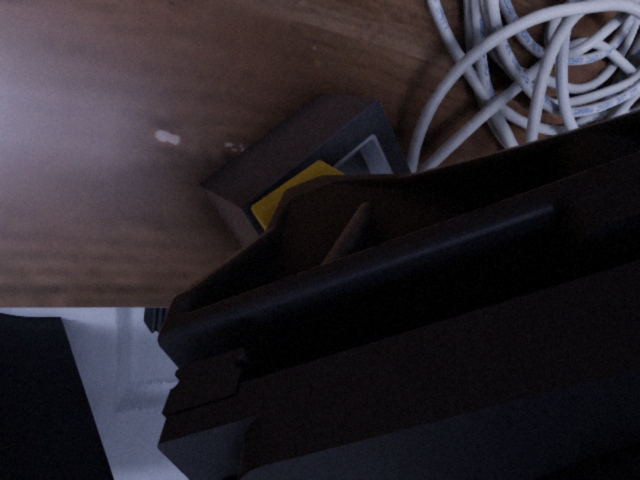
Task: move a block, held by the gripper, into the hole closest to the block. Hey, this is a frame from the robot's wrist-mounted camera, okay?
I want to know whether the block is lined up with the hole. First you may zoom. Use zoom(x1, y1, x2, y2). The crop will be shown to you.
zoom(100, 60, 460, 420)
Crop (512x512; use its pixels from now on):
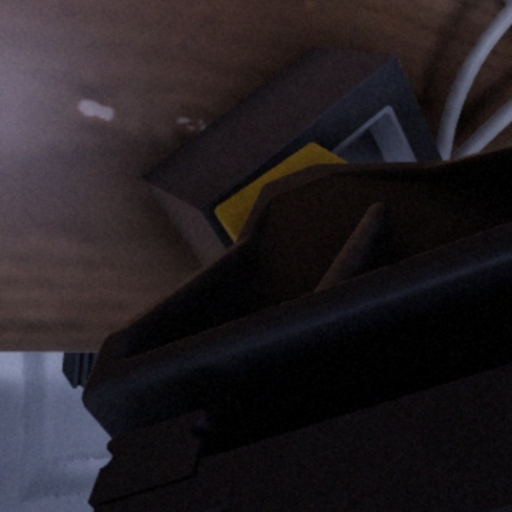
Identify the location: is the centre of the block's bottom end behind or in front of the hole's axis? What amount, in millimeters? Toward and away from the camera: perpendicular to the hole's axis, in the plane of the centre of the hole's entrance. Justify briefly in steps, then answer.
Leading end at (290, 220), hole at (369, 192)
Gap along the axis ≈ 5.2 mm
Pushed straight in, it lands at (278, 214)
Its miss has a component of 76.2 px toward the viewer
Scale that way ≈ 3.67 px/mm
Offset = 76.2 / 3.67 = 20.8 mm
So: 20.8 mm in front
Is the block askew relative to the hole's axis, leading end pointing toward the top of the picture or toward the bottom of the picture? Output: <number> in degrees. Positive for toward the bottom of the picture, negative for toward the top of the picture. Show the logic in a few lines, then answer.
Leading end at (290, 220)
10 mm back along its center line: (308, 236)
If it were straight, that would be at (315, 231)
The difference has a component of 6.3 px toward the bottom of the picture
At about 5.0 px/mm, that's 6.3 / 5.0 = 1.3 mm
Its rear end leans asin(1.3 / 10) = 7° that way, so its leading end points toward the top of the picture
So: -7
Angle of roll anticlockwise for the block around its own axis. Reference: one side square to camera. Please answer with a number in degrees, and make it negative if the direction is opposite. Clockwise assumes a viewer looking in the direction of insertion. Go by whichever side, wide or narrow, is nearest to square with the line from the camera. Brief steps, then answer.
Across its leading end, its midline runs from (241, 254) to (338, 186)
Square to the camera, that would run from (251, 265) to (329, 175)
So it's rolled about 16° clockwise
So: -16
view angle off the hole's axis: 38°
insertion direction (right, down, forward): [-0.52, -0.27, 0.81]
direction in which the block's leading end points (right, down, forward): [-0.39, -0.36, 0.85]
